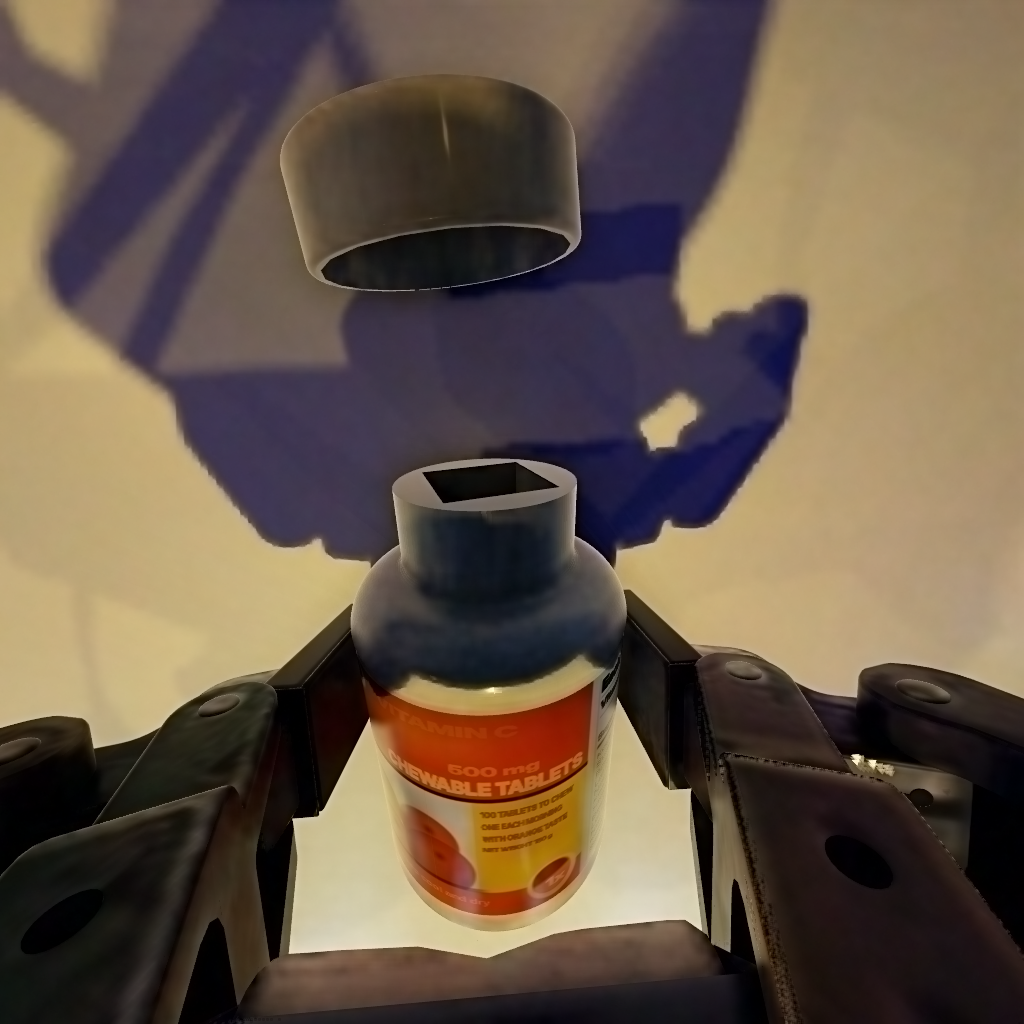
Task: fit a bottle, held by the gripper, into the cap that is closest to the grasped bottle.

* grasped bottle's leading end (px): (485, 479)
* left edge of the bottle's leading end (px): (393, 483)
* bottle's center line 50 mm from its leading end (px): (494, 681)
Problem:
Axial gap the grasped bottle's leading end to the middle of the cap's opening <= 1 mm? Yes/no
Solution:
no
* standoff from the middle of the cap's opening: 35.2 mm
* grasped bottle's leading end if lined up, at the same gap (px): (483, 482)
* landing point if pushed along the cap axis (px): (452, 268)
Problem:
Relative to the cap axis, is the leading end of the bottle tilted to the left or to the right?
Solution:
right
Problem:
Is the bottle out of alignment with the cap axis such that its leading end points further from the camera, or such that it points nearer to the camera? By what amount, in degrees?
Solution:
further, 1 deg
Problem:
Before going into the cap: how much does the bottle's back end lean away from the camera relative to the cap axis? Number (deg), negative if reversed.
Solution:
-1
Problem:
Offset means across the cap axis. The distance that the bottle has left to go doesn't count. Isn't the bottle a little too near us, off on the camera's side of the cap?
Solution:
No
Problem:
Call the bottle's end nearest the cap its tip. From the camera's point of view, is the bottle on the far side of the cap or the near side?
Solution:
The far side
